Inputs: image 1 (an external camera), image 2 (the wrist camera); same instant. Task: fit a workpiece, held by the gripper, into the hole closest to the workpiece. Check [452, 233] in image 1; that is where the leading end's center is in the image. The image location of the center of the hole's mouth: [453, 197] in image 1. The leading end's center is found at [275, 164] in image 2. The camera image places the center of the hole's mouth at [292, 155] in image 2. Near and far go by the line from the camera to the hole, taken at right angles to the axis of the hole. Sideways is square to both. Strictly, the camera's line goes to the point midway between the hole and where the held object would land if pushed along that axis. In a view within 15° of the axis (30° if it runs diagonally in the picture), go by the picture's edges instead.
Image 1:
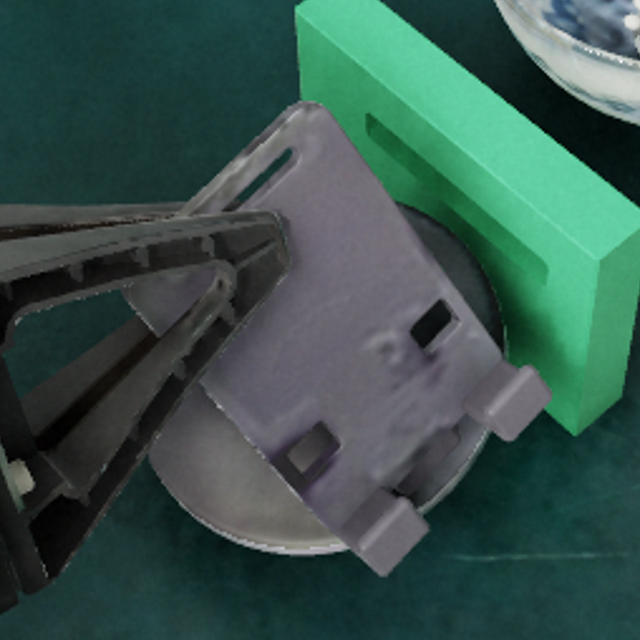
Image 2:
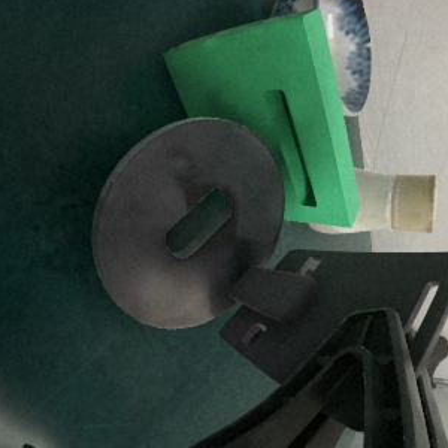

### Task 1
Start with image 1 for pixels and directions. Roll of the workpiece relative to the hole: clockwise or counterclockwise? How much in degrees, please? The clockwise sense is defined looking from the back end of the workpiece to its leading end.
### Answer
1 degree clockwise
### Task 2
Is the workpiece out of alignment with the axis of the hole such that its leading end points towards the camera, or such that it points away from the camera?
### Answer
Towards
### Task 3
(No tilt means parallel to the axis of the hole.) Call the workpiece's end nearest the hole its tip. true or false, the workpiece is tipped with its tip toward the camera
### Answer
true
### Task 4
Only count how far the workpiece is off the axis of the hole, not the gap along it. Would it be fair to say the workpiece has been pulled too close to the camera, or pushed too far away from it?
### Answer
pushed
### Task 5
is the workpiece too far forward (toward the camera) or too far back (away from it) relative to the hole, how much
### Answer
too far back, 5.9 mm
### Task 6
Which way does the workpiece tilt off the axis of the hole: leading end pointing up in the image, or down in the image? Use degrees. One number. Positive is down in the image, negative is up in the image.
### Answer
-8
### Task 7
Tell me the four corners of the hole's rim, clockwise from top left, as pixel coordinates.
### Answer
[365, 109], [549, 264], [546, 289], [366, 135]
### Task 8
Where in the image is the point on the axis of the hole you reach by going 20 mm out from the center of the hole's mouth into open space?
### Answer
[390, 243]
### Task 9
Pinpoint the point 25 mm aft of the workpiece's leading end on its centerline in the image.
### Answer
[378, 308]
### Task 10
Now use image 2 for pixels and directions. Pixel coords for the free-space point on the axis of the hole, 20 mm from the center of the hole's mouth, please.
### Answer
[272, 184]
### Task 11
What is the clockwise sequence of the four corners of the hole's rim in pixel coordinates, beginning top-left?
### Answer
[262, 91], [283, 88], [318, 207], [300, 205]
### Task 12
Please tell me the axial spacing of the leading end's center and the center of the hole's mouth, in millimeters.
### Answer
3.3
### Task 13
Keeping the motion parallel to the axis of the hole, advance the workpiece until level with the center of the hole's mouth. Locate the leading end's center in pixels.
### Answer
[278, 160]
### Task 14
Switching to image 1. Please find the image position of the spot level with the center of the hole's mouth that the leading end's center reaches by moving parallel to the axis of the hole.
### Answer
[462, 226]
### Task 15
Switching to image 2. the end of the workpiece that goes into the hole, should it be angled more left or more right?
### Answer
left
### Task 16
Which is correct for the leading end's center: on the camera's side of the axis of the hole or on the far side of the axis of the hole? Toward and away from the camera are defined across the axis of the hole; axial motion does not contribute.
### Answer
Far side
